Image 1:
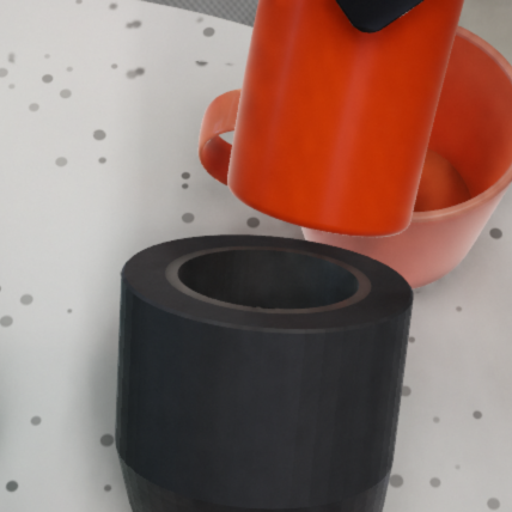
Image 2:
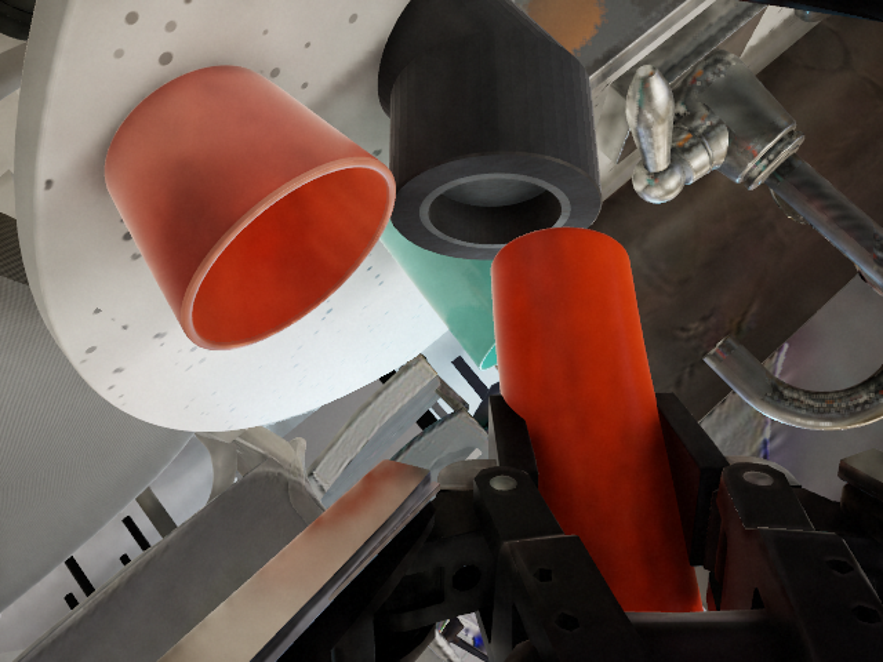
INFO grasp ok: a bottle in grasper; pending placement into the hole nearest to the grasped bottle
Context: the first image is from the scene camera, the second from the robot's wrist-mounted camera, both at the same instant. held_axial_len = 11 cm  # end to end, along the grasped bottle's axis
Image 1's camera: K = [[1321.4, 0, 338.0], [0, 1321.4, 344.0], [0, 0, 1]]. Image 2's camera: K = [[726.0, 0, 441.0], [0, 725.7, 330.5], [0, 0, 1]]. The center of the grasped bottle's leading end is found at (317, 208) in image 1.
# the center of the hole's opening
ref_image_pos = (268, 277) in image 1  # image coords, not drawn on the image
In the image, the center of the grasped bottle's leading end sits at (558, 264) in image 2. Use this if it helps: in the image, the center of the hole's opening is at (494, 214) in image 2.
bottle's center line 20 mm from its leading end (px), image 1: (342, 100)
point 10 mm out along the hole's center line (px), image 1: (272, 228)
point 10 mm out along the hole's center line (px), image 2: (495, 247)
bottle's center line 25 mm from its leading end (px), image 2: (565, 353)
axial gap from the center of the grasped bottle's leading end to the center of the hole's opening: 19.0 mm
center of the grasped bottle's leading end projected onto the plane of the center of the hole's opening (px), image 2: (554, 198)
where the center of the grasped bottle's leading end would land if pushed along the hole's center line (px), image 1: (308, 306)
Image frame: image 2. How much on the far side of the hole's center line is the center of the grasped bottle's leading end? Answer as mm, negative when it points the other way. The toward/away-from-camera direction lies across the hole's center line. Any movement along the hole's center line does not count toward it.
-6.1
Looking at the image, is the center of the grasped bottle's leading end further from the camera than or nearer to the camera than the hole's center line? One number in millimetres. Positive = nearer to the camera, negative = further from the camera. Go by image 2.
6.1
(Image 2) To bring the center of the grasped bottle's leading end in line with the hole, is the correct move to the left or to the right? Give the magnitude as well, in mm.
15.9 mm left
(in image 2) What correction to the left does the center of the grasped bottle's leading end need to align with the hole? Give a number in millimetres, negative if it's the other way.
15.9
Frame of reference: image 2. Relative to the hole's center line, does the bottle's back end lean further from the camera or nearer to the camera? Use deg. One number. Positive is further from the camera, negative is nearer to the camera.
-7.8
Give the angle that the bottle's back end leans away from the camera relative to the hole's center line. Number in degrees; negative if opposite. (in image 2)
-7.8
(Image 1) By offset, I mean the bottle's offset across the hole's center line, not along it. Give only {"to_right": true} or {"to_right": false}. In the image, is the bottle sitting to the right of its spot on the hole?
{"to_right": true}
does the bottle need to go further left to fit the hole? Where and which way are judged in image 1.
yes
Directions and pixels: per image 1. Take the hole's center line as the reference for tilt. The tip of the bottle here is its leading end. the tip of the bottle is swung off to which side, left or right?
left
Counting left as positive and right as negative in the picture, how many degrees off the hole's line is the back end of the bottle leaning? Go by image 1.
-7.7°
